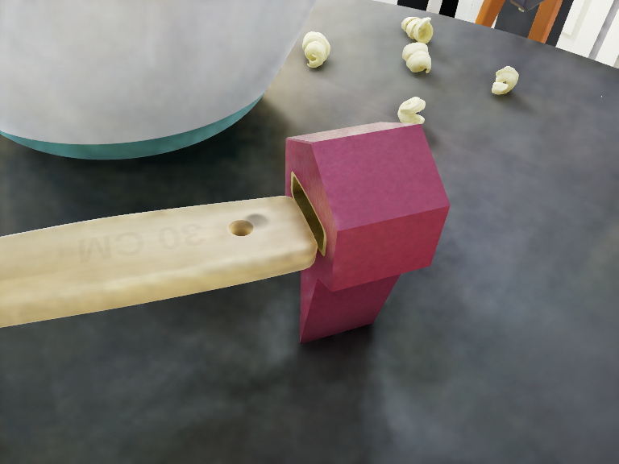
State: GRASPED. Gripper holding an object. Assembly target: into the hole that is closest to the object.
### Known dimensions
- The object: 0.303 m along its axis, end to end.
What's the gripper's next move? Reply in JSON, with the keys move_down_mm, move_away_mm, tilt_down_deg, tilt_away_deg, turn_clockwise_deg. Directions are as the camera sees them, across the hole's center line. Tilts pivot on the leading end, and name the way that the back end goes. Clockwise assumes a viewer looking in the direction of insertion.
{"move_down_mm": -4.6, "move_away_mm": 1.3, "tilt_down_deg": 3, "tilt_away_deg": 4, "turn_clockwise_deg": 0}
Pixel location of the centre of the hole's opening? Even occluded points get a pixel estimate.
[307, 212]
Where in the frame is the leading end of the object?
[305, 228]
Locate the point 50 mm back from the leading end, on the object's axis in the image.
[122, 257]
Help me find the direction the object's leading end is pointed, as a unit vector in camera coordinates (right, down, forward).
[0.93, -0.15, 0.34]
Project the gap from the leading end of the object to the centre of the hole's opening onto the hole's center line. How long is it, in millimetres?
2 mm
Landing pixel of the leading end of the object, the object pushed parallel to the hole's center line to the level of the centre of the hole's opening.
[311, 227]
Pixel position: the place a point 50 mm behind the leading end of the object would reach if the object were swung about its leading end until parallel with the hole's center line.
[125, 268]
